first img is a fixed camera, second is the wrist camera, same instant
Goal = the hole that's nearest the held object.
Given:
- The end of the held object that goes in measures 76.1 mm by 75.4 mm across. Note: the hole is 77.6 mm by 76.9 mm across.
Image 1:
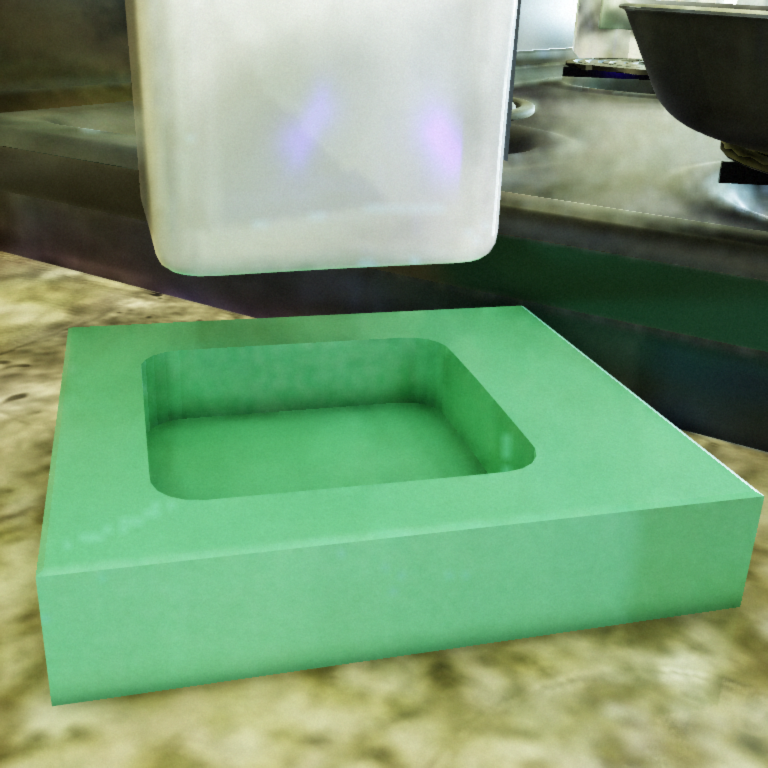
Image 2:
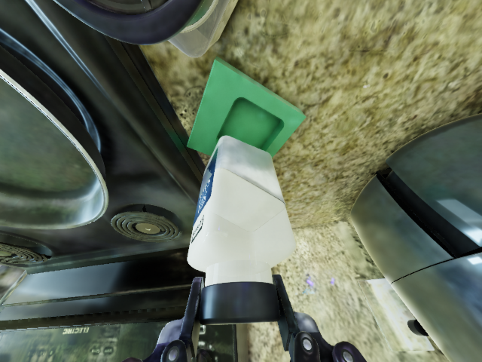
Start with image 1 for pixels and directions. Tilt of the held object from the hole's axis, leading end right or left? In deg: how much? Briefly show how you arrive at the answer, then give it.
Leading end at (307, 233)
30 mm back along its center line: (306, 106)
If it were straight, that would be at (308, 106)
The difference has a component of 1.8 px left
At about 4.34 px/mm, that's 1.8 / 4.34 = 0.4 mm
Its back end leans asin(0.4 / 30) = 1° that way, so its leading end points right
=> 1° right
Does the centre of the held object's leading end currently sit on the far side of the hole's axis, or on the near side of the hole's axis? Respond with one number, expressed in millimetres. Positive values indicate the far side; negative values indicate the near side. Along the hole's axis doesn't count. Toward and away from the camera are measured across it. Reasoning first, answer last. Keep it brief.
Image 1: leading end at (307, 233), hole at (324, 402)
Image 2: leading end at (236, 163), hole at (248, 133)
Let g be the gap along the axis, d the offset away from image 1's camera, and s the offset to the right in image 1
s ≈ -4.3 mm
In image 1 it looks 41.1 mm out along the axis: 0.91 g + 0.4 d = 41.1
In image 2 it looks -23.2 mm across the axis (right is positive): -0.75 d - 0.66 s = -23.2
Solving: g = 29.9 mm, d = 34.7 mm
=> 34.7
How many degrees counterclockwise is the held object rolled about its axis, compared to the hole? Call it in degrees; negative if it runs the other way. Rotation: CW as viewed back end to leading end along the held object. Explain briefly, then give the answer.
Across its leading end, its midline runs from (153, 240) to (448, 227)
Matched to the hole, that would run from (153, 239) to (449, 228)
So it's rolled about 1° counterclockwise
=> 1
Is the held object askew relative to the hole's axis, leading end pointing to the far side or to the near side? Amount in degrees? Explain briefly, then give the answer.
Leading end at (307, 233)
30 mm back along its center line: (306, 106)
If it were straight, that would be at (308, 106)
The difference has a component of 0.2 px to the far side
At about 0.49 px/mm, that's 0.2 / 0.49 = 0.4 mm
Its back end leans asin(0.4 / 30) = 1° that way, so its leading end points to the near side
=> 1° to the near side
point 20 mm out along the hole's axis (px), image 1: (325, 317)
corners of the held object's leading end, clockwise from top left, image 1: (144, 209), (405, 200), (504, 263), (164, 282)
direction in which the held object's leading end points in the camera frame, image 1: [-0.02, 0.93, 0.38]
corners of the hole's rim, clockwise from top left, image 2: (236, 93), (287, 122), (257, 162), (213, 144)
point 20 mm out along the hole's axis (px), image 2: (249, 141)
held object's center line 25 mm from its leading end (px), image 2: (236, 175)
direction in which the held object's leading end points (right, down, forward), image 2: [-0.04, -0.73, 0.69]
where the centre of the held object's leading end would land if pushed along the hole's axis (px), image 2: (236, 151)
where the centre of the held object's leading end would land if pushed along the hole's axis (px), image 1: (306, 348)
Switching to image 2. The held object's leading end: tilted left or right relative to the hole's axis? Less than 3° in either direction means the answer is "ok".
ok
